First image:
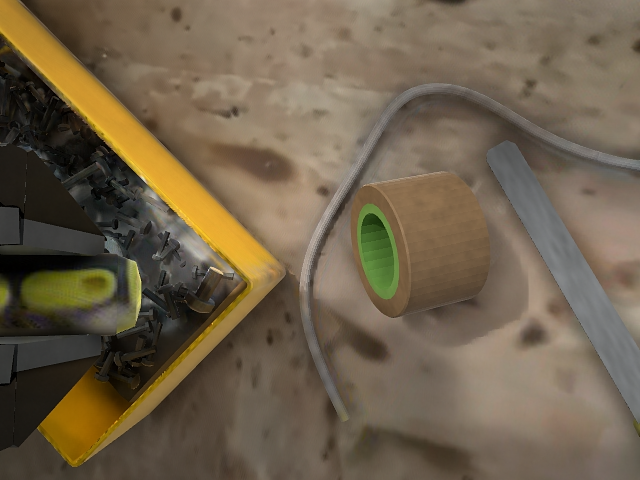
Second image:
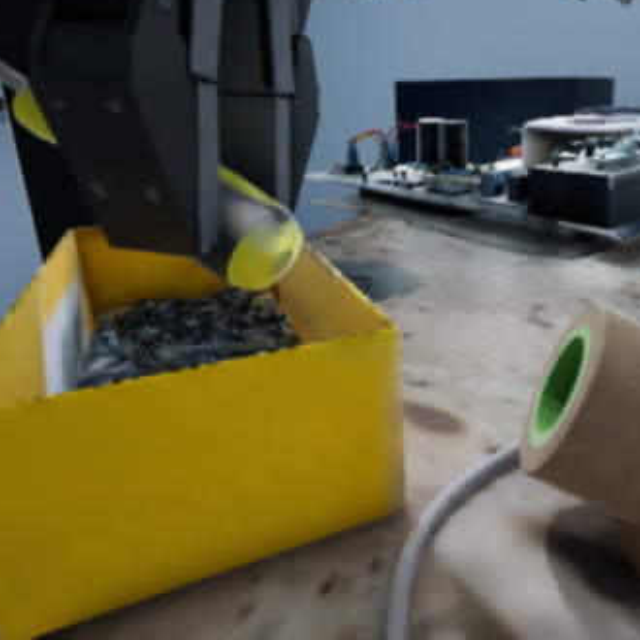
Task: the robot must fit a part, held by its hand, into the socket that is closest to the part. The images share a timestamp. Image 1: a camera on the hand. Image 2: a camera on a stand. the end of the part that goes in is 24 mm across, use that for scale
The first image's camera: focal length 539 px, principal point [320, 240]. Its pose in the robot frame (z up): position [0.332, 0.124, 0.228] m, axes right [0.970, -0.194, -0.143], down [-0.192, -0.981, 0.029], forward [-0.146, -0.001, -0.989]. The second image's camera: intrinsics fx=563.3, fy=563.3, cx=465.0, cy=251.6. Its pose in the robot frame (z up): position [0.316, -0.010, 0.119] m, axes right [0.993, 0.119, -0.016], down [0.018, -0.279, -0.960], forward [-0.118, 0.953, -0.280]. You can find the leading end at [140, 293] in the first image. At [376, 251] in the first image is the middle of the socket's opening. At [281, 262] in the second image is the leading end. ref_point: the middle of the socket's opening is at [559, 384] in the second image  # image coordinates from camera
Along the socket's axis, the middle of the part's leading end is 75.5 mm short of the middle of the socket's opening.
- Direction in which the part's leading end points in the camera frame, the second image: [0.83, 0.53, -0.16]
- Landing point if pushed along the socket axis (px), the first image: [371, 245]
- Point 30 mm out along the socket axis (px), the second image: [449, 332]

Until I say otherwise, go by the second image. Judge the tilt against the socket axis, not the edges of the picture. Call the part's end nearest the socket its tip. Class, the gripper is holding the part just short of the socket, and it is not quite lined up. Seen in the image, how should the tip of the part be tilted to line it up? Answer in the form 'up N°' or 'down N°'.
up 9°

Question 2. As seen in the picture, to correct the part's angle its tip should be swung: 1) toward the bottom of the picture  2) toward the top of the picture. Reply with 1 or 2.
2

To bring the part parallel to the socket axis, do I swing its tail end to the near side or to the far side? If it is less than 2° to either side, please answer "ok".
Near side

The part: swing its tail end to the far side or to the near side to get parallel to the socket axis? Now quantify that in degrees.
Near side, 9°
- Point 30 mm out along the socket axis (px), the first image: [290, 269]

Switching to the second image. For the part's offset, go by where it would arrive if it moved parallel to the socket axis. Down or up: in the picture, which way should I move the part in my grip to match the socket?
up

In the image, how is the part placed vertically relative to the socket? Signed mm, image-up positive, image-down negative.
-1.9 mm

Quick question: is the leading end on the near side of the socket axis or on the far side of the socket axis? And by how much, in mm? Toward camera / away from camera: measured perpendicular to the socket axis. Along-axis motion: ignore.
Far side, 3.3 mm
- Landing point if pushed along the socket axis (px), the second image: [553, 389]
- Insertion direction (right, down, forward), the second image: [0.90, 0.43, 0.01]

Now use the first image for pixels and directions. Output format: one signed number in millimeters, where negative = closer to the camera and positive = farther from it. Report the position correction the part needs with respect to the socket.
-3.0

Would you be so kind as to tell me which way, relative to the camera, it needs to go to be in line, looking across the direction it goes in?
Toward the camera
